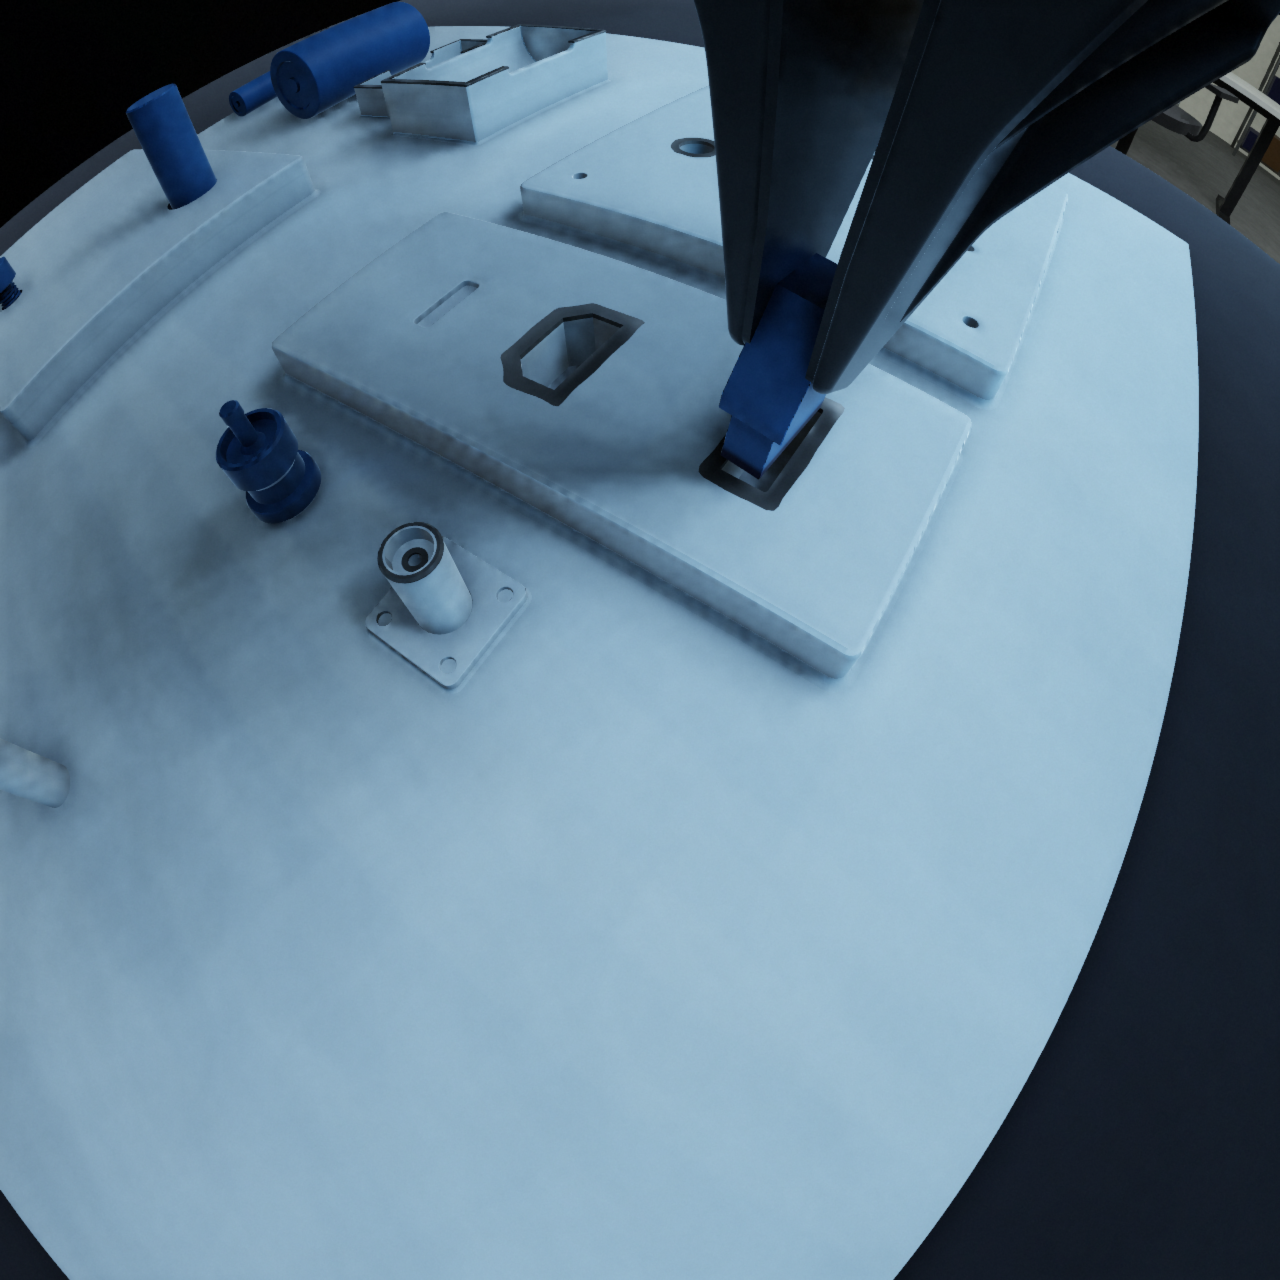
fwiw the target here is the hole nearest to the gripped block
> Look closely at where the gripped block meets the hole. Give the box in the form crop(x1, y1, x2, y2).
crop(610, 240, 930, 560)
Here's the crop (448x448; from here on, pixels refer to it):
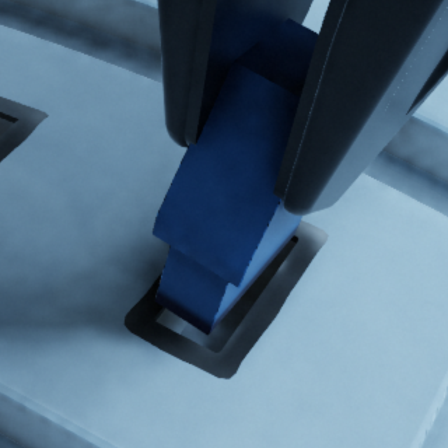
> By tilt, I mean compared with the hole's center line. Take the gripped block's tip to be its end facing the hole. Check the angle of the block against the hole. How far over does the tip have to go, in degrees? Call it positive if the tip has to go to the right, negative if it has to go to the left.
+5°
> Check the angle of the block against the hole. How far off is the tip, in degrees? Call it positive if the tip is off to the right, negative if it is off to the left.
-5°
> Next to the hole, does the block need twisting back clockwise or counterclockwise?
counterclockwise
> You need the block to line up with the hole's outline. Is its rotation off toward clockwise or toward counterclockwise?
It's off toward clockwise.
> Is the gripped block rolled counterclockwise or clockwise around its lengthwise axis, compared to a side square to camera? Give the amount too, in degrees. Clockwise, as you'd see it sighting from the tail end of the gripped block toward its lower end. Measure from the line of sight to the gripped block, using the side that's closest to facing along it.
clockwise, 16°
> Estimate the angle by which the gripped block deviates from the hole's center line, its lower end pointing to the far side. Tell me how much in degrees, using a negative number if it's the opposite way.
0
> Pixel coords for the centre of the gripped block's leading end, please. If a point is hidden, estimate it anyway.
x=228, y=264
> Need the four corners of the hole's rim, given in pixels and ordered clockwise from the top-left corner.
x=240, y=208, x=301, y=238, x=218, y=355, x=151, y=320
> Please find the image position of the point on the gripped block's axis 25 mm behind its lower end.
x=297, y=75
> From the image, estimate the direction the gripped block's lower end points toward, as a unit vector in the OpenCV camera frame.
[-0.07, 0.37, 0.92]
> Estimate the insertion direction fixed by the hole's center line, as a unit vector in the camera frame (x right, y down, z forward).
[0.01, 0.40, 0.92]
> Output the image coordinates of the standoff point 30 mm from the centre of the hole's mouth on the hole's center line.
x=283, y=36
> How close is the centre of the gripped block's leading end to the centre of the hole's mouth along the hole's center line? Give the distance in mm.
1.5 mm
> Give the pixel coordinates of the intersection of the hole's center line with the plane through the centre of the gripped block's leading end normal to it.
x=232, y=267
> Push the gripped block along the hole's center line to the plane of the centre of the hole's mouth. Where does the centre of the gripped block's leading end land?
x=226, y=274
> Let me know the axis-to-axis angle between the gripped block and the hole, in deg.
5°
